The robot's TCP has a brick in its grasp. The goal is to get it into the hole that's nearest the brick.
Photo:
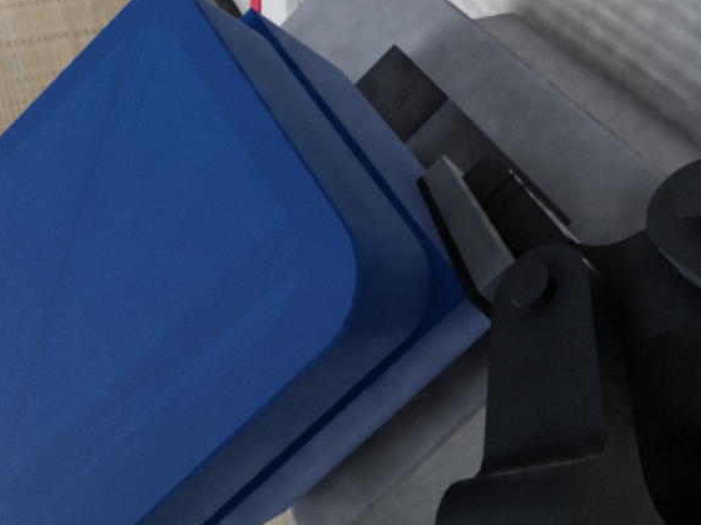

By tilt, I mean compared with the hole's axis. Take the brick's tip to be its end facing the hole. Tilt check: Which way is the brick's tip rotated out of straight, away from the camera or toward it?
The tip is rotated 9.5° away from the camera.
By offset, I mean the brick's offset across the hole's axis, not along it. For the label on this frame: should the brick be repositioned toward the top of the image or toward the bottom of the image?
Top
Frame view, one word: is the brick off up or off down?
down
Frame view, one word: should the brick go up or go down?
up
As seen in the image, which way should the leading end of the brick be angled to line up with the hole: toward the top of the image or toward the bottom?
bottom
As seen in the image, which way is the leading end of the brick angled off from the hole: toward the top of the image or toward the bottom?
top
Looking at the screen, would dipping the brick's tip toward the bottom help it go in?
Yes
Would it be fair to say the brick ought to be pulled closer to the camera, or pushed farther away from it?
pulled
